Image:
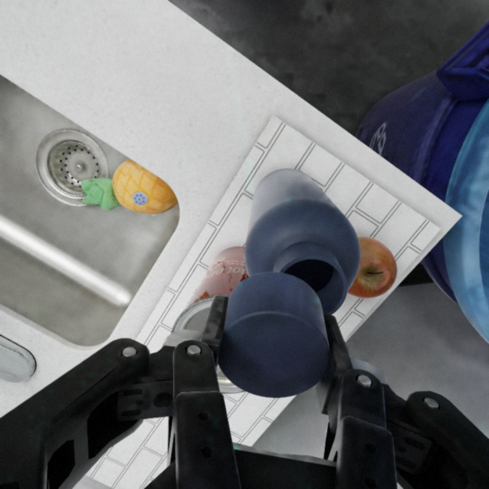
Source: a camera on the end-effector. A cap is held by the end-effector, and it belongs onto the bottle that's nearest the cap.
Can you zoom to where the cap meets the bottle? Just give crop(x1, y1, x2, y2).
crop(140, 180, 410, 450)
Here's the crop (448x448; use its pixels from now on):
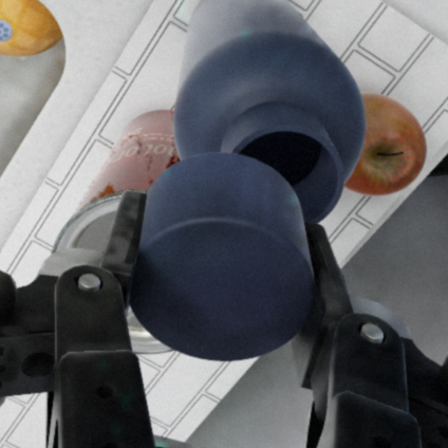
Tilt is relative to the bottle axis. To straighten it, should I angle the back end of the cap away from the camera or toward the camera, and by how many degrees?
Toward the camera, 6.1 degrees
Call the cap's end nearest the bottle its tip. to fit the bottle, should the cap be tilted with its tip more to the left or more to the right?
left
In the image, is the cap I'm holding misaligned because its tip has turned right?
Yes
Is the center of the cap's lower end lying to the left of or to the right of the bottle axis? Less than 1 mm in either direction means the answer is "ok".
Left
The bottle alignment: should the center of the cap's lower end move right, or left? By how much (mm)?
Right, 19 mm
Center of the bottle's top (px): [283, 181]
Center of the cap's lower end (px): [221, 219]
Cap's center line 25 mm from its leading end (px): [219, 286]
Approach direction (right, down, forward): [0.06, -0.32, 0.94]
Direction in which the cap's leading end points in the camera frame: [0.09, -0.43, 0.90]
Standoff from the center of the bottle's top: 23 mm
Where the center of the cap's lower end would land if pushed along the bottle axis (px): [219, 181]
